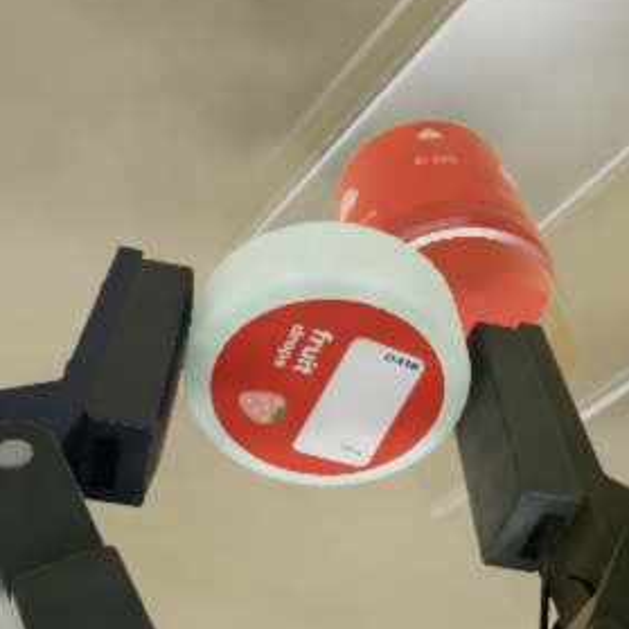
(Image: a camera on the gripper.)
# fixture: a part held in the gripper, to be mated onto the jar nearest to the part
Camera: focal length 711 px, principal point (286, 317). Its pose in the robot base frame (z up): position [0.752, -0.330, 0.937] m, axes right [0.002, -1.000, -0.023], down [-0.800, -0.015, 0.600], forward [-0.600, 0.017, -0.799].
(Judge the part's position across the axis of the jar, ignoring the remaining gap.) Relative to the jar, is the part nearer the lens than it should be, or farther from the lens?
Nearer

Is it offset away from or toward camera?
Toward

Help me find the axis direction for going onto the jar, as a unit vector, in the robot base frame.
[0.00, 0.00, -1.00]

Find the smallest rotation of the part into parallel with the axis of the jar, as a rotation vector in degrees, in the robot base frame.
[1, -1, 0]

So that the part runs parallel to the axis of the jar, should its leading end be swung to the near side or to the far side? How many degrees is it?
1° to the near side

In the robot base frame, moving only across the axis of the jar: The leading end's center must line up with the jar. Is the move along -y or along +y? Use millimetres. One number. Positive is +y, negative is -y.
-32.1
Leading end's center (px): (324, 337)
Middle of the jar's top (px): (467, 367)
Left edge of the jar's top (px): (360, 383)
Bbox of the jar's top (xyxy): [360, 278, 579, 441]
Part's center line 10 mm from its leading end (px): (325, 367)
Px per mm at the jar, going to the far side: 3.4
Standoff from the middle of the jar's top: 3.1 mm
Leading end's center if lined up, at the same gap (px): (470, 376)
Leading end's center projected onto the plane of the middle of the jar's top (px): (324, 328)
